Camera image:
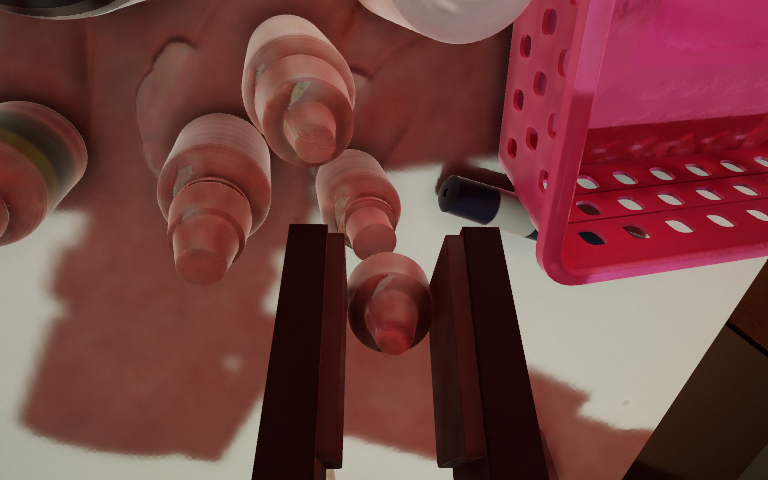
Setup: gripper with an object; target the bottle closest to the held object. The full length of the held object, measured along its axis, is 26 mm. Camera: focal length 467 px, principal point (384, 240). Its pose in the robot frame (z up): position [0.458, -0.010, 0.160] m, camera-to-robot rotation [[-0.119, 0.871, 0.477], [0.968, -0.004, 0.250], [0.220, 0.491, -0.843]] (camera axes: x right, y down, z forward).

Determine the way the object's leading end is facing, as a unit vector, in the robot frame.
[0.28, 0.21, -0.94]
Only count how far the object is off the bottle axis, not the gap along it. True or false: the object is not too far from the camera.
True
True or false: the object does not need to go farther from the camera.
False
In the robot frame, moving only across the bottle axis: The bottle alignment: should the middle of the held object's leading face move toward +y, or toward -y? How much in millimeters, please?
3.4 mm +y
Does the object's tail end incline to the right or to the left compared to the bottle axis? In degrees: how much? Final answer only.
4.0 deg left
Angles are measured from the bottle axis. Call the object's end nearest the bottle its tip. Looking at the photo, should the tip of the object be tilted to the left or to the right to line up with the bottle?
To the left.
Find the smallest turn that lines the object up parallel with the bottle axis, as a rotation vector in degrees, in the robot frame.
[-12, 16, 0]
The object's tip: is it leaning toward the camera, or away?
away
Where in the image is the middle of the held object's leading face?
(387, 291)
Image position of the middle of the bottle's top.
(374, 243)
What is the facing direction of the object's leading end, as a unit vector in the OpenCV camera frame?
[-0.04, -0.22, 0.98]
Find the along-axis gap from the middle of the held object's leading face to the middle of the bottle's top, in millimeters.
28.5
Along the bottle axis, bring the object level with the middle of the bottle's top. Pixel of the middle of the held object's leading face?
(364, 232)
